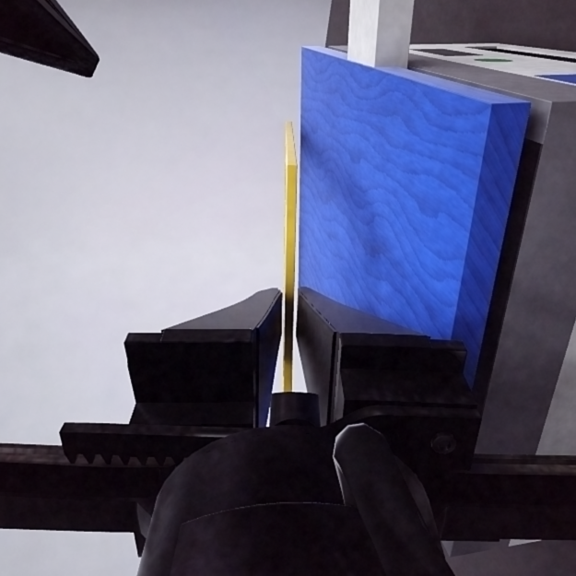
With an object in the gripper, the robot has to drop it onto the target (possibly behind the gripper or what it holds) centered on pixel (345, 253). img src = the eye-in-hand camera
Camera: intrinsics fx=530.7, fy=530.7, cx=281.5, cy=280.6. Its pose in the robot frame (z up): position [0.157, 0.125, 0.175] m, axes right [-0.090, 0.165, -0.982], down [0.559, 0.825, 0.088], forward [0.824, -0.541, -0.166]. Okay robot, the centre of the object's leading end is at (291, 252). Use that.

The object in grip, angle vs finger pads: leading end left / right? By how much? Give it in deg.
Unclear from this view: probably between 62.0° right and 97.0° right. I'd look again from closer, or from another side.
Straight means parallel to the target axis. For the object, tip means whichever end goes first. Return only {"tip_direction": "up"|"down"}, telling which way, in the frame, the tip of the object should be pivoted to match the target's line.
{"tip_direction": "up"}
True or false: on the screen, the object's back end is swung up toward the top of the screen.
True
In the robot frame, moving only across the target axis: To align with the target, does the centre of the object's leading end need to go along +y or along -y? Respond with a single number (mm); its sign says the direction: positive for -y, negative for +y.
-19.1
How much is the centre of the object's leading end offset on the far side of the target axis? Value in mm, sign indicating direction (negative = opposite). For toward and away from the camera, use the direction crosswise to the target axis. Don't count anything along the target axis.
+29.0
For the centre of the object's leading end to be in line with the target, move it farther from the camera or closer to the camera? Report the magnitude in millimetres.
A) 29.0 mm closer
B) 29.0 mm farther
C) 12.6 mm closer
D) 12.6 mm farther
A
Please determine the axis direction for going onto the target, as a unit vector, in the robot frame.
[0.00, 0.00, -1.00]
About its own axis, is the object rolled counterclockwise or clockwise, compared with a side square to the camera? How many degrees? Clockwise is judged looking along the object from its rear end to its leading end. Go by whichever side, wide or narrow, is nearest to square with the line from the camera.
clockwise, 19.0°
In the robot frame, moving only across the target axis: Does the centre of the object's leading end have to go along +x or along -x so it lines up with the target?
-x
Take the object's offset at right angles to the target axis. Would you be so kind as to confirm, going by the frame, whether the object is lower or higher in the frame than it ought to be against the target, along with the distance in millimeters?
Higher, 2.6 mm
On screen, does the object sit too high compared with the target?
Yes
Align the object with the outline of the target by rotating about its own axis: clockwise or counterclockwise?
clockwise
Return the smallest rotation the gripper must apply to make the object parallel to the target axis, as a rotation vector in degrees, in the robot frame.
[-10, -5, 0]
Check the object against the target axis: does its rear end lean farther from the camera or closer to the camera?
farther
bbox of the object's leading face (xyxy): [288, 121, 297, 441]
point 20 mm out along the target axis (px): (299, 257)
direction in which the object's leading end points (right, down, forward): [1.00, 0.01, 0.00]
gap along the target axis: 17.6 mm
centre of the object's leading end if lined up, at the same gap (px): (304, 256)
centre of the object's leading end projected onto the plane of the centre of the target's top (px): (327, 249)
